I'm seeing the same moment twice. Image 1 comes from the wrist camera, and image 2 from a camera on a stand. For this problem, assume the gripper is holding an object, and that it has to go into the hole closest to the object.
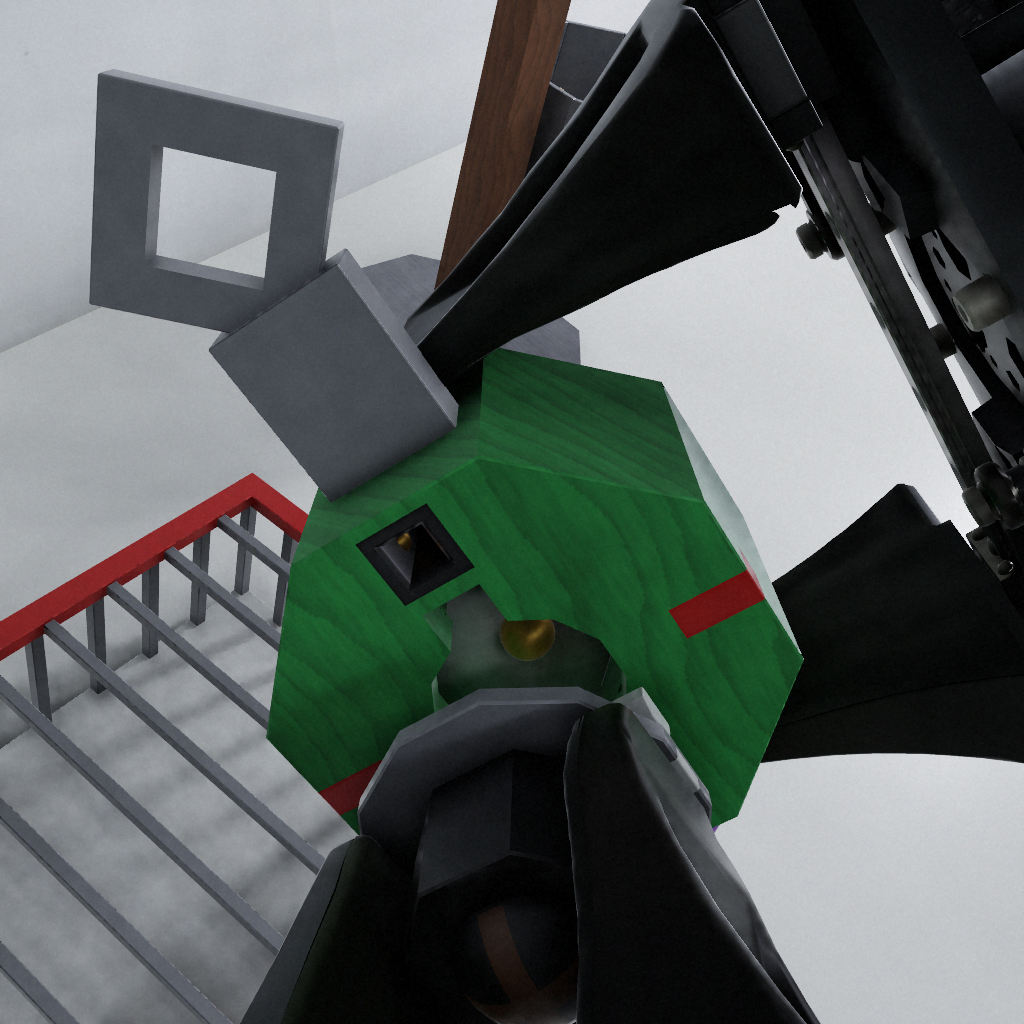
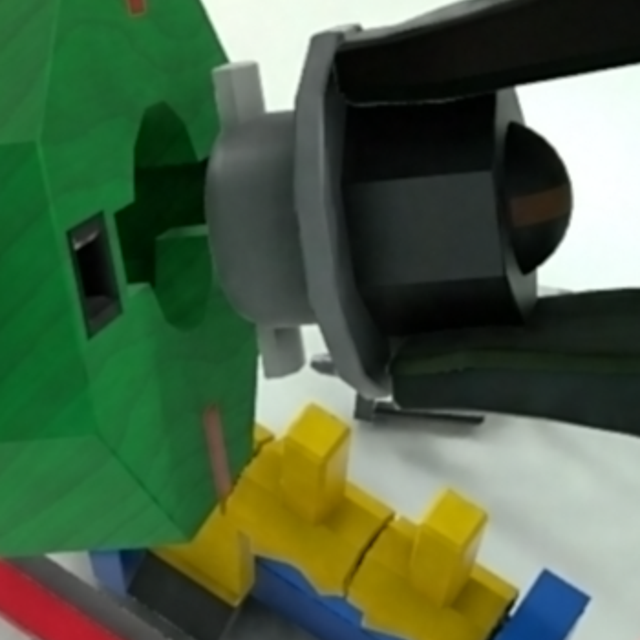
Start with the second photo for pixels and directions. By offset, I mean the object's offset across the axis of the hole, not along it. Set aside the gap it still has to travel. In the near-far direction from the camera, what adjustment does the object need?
Move it nearer the camera.
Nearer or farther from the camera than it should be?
farther
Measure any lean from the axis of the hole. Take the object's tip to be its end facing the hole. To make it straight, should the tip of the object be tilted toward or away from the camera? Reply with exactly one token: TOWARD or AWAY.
TOWARD
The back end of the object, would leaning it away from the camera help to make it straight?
Yes
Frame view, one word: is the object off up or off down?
down
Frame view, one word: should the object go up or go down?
up
